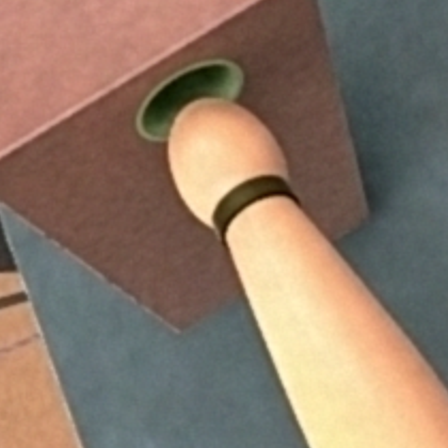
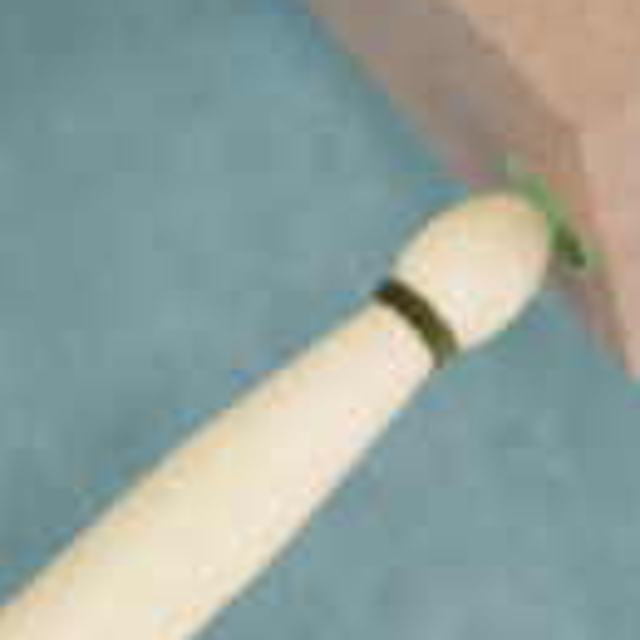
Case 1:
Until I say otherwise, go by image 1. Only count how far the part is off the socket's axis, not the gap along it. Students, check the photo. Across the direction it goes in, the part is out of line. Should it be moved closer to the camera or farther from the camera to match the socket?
Closer

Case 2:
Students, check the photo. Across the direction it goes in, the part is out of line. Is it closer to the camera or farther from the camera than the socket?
Farther

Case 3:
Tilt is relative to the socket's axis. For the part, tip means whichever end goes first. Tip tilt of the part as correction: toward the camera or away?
As correction, the tip should be tilted 11° toward the camera.
